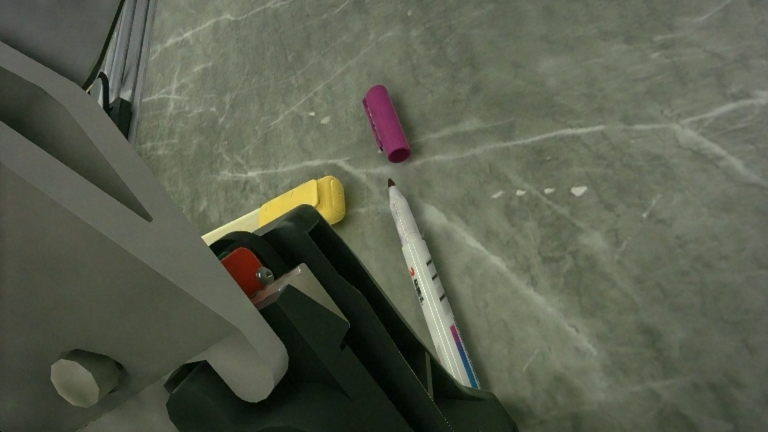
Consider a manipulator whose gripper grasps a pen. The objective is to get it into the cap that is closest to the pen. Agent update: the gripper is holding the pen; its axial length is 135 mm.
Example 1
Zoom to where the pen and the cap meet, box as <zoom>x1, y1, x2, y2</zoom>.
<zoom>320, 140, 440, 260</zoom>
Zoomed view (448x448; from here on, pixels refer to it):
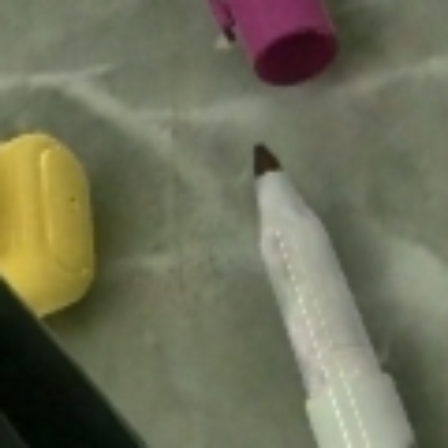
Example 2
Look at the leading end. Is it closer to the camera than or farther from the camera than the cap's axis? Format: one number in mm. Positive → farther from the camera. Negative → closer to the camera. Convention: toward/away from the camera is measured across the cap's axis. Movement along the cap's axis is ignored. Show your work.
Leading end at [258, 144], cap at [296, 57]
Gap along the axis ≈ 8.1 mm
Pushed straight in, it lands at [240, 93]
Its miss has a component of 13.5 px farther from the camera
Scale that way ≈ 5.02 px/mm
Offset = 13.5 / 5.02 = 2.7 mm
Final answer: 2.7
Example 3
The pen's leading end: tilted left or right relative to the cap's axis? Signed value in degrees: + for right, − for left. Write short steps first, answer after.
Leading end at [258, 144]
30 mm back along its center line: [334, 354]
If it were straight, that would be at [332, 353]
The difference has a component of 1.2 px right
At about 9.01 px/mm, that's 1.2 / 9.01 = 0.1 mm
Its tail end leans asin(0.1 / 30) = 0° that way
Final answer: 0
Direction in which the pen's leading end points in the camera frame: [-0.28, -0.82, 0.50]
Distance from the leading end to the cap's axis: 8.4 mm
